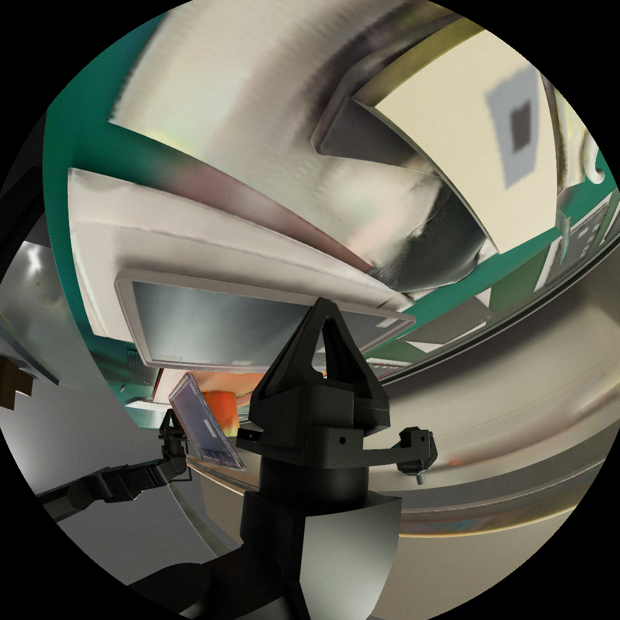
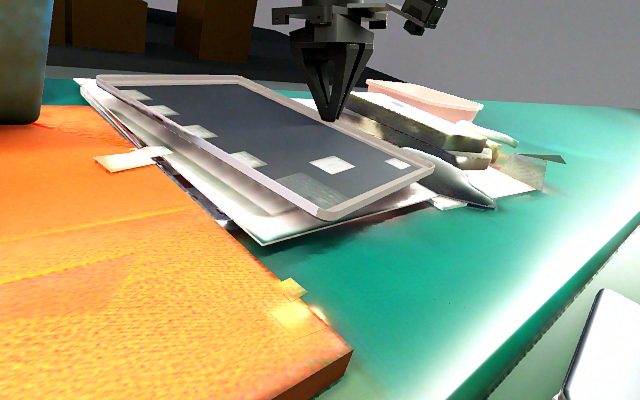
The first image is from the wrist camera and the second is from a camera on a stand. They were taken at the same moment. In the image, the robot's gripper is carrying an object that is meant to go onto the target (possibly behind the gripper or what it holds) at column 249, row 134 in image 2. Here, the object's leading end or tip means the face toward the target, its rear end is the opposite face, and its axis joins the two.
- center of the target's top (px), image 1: [244, 319]
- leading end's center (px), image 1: [269, 341]
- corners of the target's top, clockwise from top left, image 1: [64, 167], [418, 301], [308, 363], [93, 334]
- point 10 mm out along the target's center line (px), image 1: [244, 329]
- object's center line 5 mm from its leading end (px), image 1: [270, 346]
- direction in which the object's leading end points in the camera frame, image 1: [-0.17, -0.87, 0.47]
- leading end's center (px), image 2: [266, 130]
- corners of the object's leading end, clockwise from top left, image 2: [92, 84], [237, 82], [434, 173], [326, 227]
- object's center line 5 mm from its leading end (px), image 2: [268, 124]
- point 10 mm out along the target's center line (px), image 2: [251, 124]
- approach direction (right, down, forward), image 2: [-0.25, 0.87, 0.43]
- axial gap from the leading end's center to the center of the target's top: 15.6 mm
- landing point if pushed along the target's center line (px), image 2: [263, 146]
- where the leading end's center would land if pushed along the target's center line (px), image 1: [268, 327]
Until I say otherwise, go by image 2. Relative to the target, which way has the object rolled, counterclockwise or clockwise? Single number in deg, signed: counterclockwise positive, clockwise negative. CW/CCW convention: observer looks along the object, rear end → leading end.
8.5
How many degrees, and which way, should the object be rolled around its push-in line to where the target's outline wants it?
8.5° clockwise.
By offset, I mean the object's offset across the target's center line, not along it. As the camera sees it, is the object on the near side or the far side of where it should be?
the near side
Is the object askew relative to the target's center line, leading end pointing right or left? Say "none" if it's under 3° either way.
none
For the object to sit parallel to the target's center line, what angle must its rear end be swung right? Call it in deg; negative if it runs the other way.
0.3
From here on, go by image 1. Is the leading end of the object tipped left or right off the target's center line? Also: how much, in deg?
0.1° right
